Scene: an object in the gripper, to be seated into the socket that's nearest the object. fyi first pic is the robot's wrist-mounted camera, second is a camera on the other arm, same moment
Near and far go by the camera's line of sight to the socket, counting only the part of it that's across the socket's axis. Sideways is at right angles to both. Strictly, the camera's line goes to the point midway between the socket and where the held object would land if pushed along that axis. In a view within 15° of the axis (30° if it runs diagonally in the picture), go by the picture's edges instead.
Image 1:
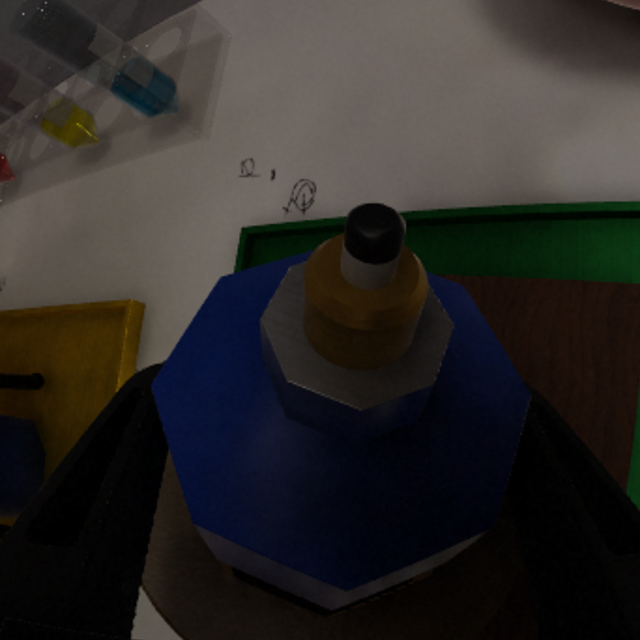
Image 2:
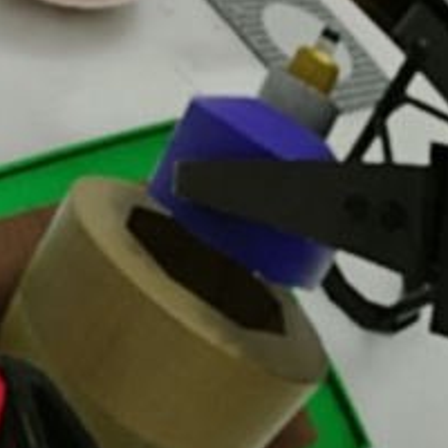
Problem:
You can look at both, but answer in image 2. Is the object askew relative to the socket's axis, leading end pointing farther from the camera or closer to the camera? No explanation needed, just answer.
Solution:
Closer

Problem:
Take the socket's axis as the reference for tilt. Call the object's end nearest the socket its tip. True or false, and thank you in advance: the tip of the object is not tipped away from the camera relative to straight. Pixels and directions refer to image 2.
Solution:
True

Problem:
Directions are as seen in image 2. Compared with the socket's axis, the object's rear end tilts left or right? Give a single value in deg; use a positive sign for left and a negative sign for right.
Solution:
+4
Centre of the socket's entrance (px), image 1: (329, 476)
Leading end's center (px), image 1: (333, 458)
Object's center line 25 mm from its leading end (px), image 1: (341, 412)
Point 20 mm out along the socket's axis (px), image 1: (333, 454)
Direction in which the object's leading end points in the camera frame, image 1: [-0.02, 0.51, 0.86]
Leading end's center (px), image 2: (230, 231)
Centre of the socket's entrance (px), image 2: (209, 266)
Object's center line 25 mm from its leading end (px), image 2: (264, 168)
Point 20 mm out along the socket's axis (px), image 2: (239, 220)
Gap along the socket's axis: 15 mm
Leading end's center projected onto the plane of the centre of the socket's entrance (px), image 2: (207, 265)
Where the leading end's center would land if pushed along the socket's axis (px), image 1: (330, 474)

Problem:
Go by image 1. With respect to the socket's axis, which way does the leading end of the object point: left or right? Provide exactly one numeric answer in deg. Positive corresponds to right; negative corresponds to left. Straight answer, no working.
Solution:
-1
